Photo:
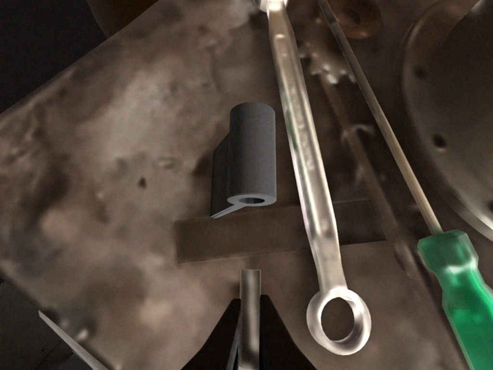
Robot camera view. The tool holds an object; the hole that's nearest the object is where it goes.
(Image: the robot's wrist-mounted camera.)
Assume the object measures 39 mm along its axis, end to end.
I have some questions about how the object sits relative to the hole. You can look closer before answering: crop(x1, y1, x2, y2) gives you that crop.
crop(150, 130, 390, 370)
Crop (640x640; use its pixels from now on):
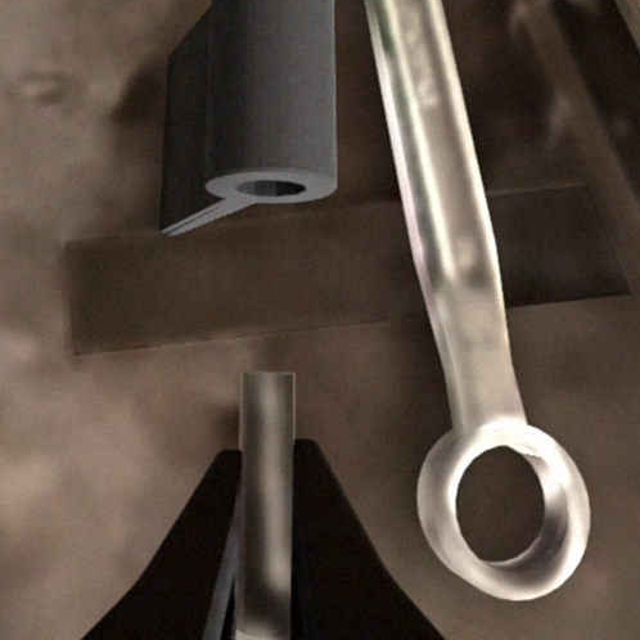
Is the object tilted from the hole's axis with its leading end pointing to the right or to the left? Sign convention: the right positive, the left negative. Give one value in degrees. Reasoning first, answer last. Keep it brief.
Leading end at [267, 372]
30 mm back along its center line: [266, 602]
If it were straight, that would be at [265, 604]
The difference has a component of 0.6 px to the right
At about 7.39 px/mm, that's 0.6 / 7.39 = 0.1 mm
Its rear end leans asin(0.1 / 30) = 0° that way
So: 0
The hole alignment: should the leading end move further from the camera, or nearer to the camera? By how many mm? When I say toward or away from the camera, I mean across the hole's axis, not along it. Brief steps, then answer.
Leading end at [267, 372], hole at [270, 188]
Gap along the axis ≈ 28.0 mm
Pushed straight in, it lands at [269, 186]
Its miss has a component of 2.5 px nearer to the camera
Scale that way ≈ 1.52 px/mm
Offset = 2.5 / 1.52 = 1.6 mm
So: 1.6 mm further
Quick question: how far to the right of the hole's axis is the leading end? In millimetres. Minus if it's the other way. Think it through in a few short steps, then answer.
Leading end at [267, 372], hole at [270, 188]
Gap along the axis ≈ 28.0 mm
Pushed straight in, it lands at [269, 186]
Its miss has a component of 1.0 px to the left
Scale that way ≈ 6.34 px/mm
Offset = 1.0 / 6.34 = 0.2 mm
So: -0.2
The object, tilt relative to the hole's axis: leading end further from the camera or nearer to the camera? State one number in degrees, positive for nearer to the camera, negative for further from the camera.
2
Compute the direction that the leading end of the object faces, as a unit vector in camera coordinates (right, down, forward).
[0.01, -0.96, 0.26]
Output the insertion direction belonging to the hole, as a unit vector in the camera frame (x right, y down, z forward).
[0.01, -0.96, 0.29]
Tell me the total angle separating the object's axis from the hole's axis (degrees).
2
